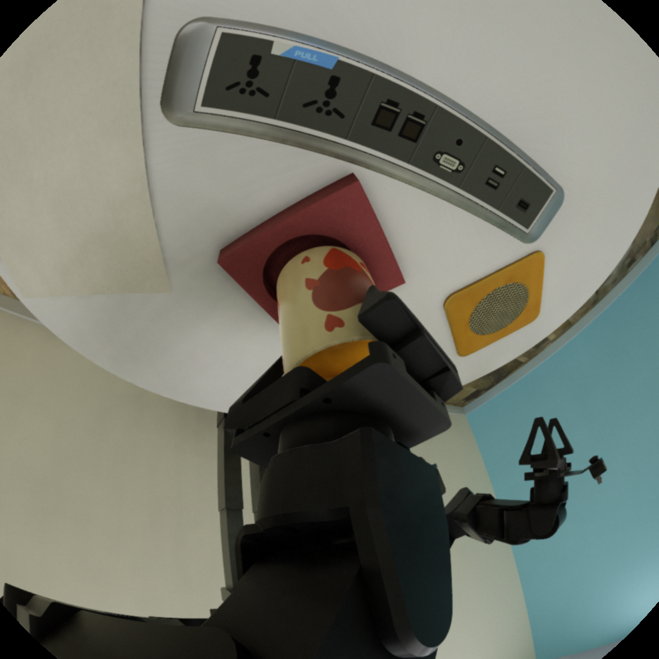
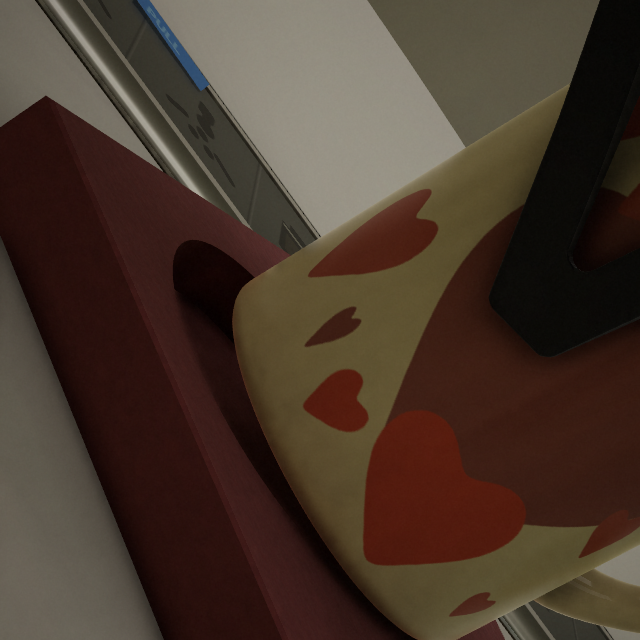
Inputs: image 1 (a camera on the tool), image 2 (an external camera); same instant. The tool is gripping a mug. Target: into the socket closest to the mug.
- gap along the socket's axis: 1.9 mm
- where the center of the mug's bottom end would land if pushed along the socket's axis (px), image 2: [331, 471]
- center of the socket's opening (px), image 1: [310, 276]
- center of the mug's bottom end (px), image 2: [339, 466]
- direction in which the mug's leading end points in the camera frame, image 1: [-0.19, -0.74, 0.65]
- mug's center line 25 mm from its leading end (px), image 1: [327, 302]
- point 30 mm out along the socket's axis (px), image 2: [425, 337]
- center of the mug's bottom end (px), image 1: [322, 283]

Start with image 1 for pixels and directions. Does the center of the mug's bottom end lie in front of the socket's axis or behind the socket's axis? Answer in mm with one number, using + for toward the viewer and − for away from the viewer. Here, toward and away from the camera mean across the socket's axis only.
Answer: -9.1

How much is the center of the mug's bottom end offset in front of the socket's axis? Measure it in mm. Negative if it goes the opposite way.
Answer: -9.1
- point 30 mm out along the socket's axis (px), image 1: [314, 299]

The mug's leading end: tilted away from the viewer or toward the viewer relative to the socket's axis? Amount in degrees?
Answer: toward, 1°
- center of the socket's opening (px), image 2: [297, 416]
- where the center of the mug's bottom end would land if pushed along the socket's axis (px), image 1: [322, 282]
